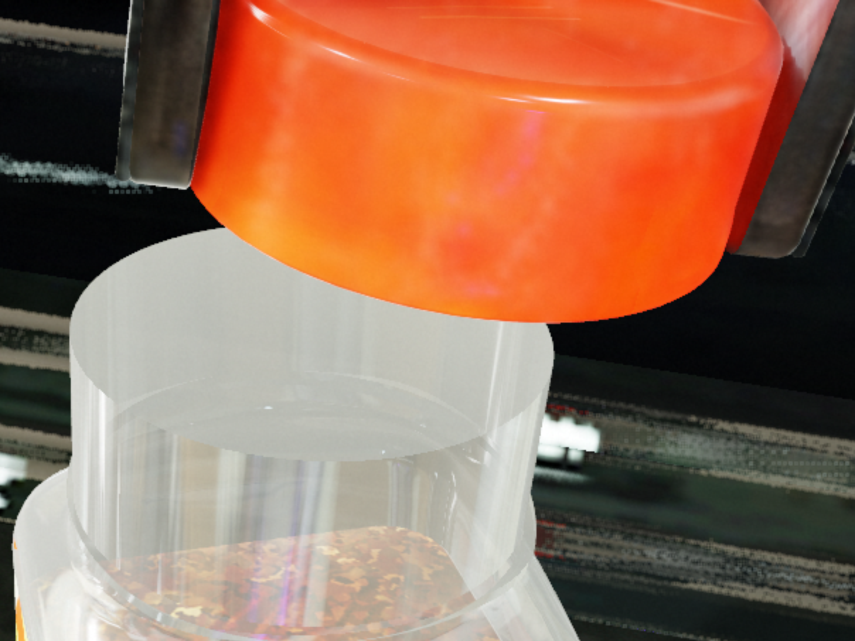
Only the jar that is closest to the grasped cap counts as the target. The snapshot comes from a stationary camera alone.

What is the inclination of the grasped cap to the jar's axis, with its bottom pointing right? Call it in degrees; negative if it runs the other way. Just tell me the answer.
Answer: -4.6
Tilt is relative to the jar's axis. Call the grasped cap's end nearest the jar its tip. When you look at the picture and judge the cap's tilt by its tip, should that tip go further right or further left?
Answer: The tip should go further right.
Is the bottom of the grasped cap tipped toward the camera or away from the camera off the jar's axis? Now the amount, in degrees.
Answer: away, 0.3 degrees
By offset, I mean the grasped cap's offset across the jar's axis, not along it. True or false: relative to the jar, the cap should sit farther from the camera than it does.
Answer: False
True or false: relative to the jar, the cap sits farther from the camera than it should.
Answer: True
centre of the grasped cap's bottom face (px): (453, 189)
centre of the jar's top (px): (313, 328)
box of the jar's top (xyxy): [68, 222, 554, 459]
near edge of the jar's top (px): (292, 458)
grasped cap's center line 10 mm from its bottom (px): (472, 96)
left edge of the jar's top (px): (71, 305)
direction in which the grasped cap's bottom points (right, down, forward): [-0.15, 0.80, 0.58]
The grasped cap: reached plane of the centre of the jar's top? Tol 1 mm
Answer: no
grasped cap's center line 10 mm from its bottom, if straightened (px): (464, 95)
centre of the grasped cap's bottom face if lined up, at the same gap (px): (323, 199)
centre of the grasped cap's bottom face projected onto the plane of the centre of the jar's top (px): (438, 315)
